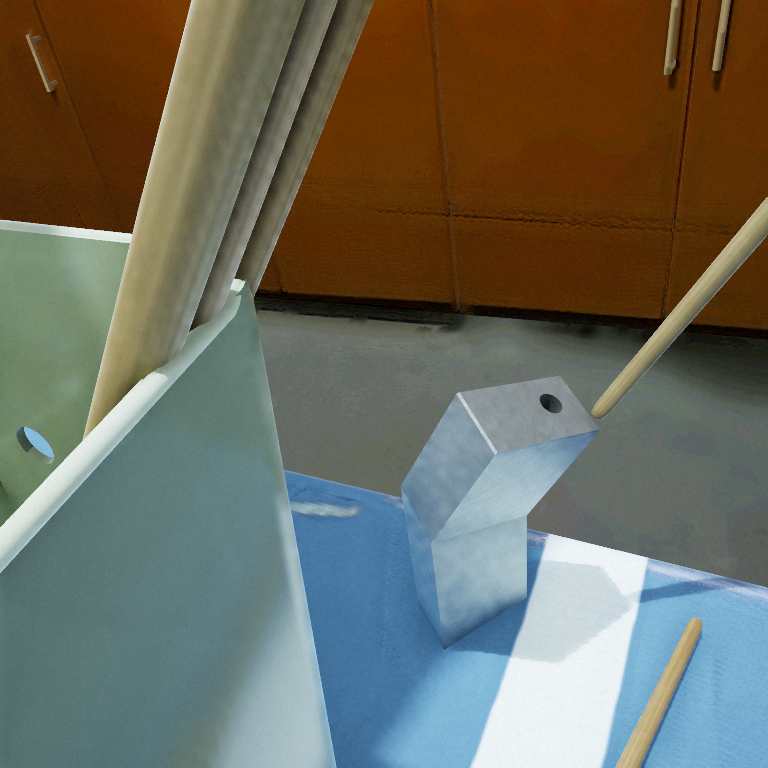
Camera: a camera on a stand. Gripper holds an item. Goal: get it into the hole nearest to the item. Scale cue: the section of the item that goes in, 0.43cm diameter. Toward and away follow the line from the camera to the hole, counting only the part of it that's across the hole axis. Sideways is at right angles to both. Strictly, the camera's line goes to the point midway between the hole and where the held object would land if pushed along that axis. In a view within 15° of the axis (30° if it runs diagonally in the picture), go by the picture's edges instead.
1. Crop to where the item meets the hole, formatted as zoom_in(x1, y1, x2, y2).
zoom_in(520, 320, 710, 510)
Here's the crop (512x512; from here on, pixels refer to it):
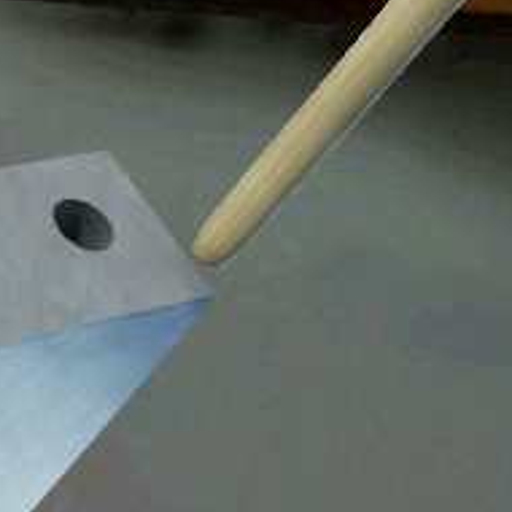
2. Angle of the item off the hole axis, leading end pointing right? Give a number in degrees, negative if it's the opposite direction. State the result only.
-1
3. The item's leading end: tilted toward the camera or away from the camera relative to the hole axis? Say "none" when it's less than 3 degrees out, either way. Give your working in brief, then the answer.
If it were straight, the item would be seen about 53° from end-on
It's seen about 70° from end-on
Its back end leans 70 - 53 = 17° away from the camera, so its leading end points toward the camera
So: Toward
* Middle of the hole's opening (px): [83, 224]
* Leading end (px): [203, 261]
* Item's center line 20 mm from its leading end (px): [354, 85]
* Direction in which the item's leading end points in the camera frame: [-0.49, 0.74, 0.46]
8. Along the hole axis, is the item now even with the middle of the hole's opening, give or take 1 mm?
Yes
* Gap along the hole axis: 0.5 mm
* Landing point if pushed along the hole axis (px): [199, 265]
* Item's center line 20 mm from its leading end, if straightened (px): [333, 105]
